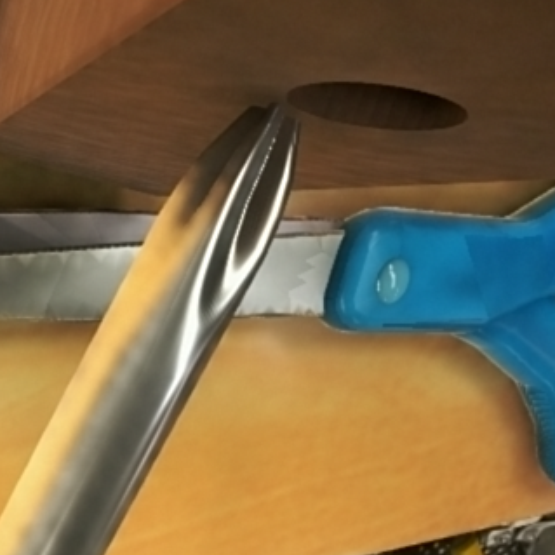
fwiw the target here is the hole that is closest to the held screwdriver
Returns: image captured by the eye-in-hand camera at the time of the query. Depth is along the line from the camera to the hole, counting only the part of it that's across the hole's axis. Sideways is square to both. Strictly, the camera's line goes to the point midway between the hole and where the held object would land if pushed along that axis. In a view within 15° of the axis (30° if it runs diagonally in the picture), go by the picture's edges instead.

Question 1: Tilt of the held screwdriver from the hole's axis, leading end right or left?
right

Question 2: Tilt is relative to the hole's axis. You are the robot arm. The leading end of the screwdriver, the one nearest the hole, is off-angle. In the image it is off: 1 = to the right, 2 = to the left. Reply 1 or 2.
1

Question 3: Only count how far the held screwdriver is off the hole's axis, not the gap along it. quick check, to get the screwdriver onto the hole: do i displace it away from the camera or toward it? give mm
toward the camera, 2.0 mm

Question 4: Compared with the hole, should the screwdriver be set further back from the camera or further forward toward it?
Further forward

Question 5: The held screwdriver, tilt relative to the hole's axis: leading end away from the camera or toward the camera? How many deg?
away, 13°

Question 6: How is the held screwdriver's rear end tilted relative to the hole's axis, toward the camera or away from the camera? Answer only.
toward

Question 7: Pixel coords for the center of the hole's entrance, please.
(371, 107)

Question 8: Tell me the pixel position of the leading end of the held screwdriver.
(274, 115)

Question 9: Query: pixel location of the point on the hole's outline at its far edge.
(360, 126)

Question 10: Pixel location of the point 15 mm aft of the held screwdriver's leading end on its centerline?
(138, 368)

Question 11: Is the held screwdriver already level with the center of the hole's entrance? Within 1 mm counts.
yes

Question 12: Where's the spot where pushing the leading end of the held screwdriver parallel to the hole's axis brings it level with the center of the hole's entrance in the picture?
(278, 104)

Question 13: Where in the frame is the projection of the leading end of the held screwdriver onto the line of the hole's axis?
(367, 119)
